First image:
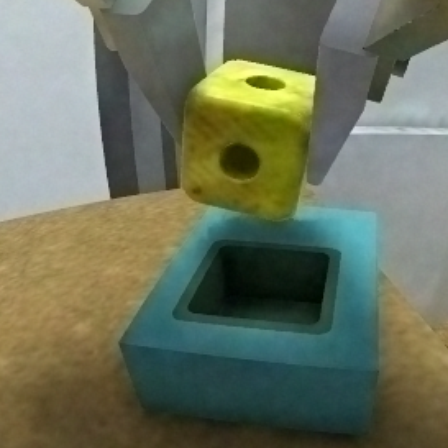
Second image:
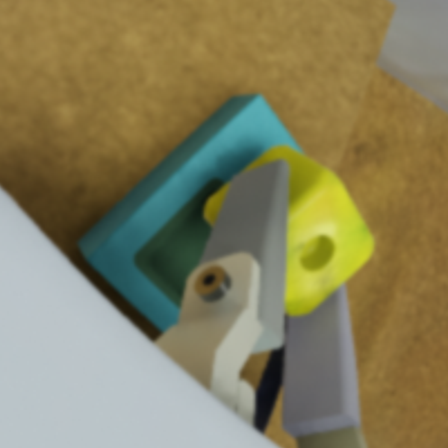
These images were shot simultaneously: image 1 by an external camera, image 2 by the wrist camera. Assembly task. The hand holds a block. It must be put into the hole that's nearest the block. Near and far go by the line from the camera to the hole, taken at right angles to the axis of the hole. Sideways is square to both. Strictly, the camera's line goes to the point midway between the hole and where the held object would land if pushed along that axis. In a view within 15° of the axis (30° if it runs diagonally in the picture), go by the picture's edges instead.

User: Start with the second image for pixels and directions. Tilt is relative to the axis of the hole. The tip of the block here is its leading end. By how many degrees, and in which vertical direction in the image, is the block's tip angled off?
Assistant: 12° up
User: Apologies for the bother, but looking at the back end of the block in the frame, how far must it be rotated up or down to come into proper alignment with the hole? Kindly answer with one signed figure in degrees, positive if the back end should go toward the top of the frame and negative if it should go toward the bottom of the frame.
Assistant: +12°
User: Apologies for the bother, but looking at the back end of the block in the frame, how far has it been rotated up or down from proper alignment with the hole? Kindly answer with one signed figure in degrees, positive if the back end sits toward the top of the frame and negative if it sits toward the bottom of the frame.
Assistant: -12°
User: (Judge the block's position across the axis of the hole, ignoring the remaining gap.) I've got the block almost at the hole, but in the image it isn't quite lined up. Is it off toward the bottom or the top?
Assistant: top
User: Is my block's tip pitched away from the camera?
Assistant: No.
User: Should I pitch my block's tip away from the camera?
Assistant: Yes.
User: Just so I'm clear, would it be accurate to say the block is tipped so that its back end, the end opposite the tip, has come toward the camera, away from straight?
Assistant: No
